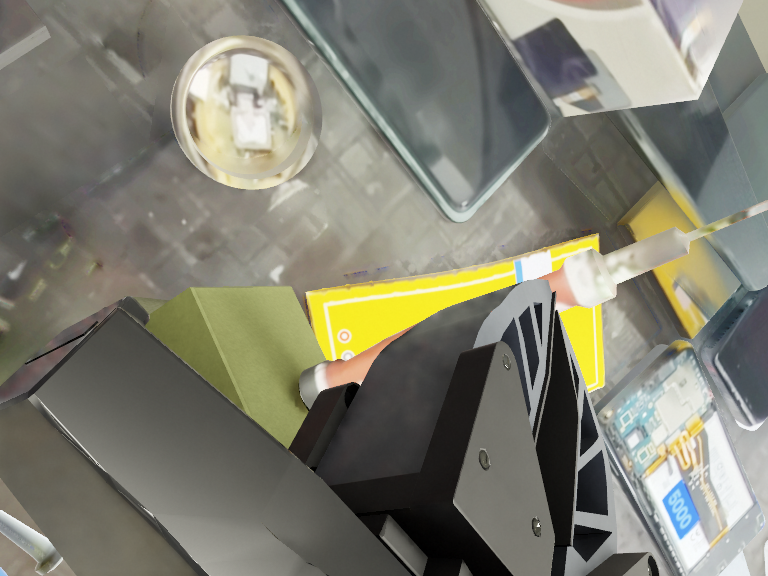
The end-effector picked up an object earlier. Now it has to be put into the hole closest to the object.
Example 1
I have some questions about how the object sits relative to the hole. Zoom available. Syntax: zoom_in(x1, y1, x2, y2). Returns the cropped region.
zoom_in(280, 330, 420, 470)
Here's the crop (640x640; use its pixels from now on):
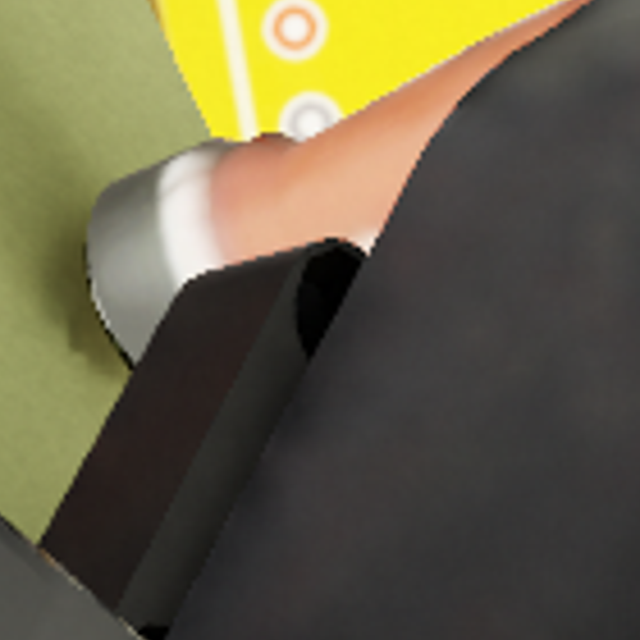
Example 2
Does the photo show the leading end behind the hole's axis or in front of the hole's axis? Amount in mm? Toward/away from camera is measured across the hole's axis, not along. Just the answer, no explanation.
6.3 mm in front
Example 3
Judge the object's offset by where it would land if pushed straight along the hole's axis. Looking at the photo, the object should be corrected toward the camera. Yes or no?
No
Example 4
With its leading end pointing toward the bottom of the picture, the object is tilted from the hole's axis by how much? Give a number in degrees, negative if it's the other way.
-6
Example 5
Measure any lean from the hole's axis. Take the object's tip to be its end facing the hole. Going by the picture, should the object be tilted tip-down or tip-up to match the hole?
tip-down
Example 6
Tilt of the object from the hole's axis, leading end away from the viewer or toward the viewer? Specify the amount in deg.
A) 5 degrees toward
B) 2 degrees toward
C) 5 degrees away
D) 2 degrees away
C
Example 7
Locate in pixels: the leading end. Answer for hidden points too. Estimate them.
(128,294)
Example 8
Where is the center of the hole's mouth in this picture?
(157,306)
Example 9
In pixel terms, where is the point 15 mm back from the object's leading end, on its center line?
(302,223)
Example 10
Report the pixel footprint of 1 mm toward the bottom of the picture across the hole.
14.1
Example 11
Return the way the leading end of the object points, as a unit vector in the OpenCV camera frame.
[-0.82, 0.39, 0.42]
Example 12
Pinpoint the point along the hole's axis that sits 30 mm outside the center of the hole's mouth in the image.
(500,120)
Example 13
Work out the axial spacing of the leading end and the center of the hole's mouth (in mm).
2.1
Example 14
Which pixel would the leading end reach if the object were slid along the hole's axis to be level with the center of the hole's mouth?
(105,306)
